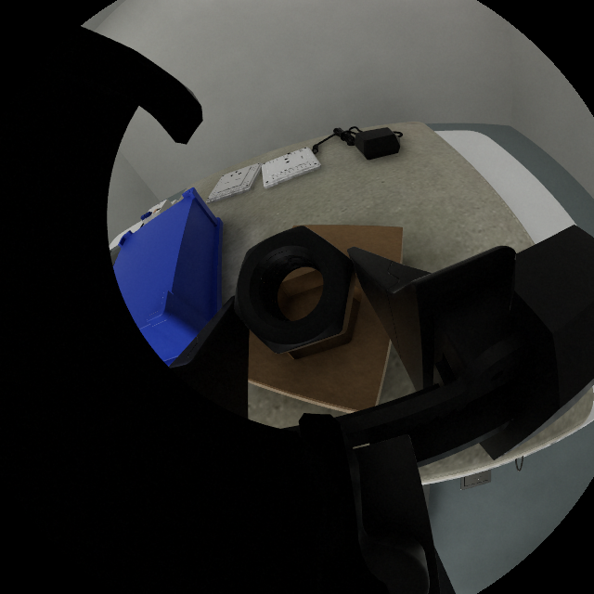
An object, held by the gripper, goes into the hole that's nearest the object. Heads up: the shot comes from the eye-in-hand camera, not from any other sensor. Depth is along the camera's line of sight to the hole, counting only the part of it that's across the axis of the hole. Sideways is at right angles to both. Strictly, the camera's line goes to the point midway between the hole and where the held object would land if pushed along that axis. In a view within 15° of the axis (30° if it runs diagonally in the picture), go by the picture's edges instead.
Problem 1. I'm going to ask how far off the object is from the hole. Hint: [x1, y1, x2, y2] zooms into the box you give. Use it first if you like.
[180, 220, 390, 430]
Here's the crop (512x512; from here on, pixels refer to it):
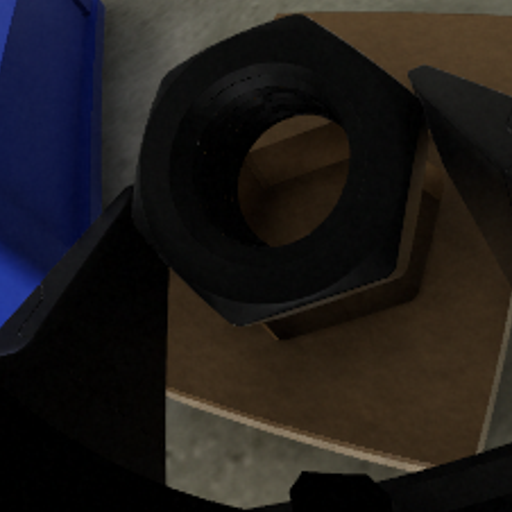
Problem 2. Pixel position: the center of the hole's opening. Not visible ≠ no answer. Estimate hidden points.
[320, 218]
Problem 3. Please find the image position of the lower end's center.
[304, 185]
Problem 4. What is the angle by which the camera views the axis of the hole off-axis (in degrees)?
34°
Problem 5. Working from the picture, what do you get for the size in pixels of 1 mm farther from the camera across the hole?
3.4
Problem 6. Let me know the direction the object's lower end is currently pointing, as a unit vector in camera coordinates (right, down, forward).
[0.29, 0.15, 0.95]
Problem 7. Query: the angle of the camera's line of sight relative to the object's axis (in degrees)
17°
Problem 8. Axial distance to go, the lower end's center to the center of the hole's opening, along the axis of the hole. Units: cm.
1.3 cm
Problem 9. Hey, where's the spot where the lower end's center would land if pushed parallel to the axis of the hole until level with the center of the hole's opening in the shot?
[320, 214]
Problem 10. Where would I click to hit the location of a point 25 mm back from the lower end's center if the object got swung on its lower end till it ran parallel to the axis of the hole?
[266, 118]
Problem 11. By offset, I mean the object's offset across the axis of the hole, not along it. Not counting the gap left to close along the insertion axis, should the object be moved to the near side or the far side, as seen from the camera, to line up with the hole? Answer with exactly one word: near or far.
near
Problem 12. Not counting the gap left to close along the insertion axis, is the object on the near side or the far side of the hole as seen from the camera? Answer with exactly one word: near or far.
far
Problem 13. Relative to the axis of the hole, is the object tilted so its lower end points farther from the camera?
yes
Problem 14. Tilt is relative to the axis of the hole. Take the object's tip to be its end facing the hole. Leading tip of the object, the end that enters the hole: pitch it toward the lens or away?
Toward the lens
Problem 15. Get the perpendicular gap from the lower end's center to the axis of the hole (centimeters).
0.1 cm
